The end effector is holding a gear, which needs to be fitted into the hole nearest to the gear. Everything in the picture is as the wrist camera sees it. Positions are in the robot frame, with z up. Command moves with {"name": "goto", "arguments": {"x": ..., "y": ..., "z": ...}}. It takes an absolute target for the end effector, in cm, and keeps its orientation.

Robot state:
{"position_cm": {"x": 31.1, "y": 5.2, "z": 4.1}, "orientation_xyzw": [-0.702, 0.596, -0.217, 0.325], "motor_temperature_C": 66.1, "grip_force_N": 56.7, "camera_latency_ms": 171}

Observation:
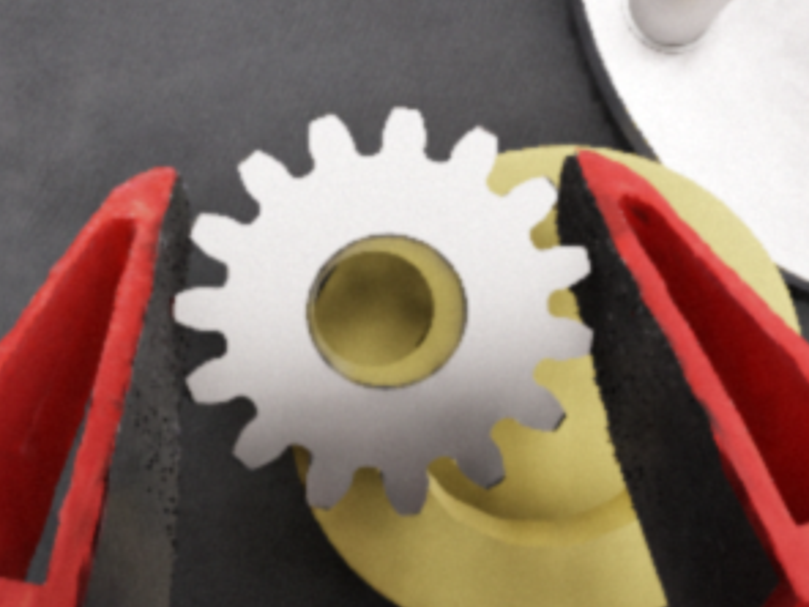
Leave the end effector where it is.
{"name": "goto", "arguments": {"x": 31.1, "y": 5.2, "z": 4.1}}
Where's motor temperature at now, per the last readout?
66.1 C
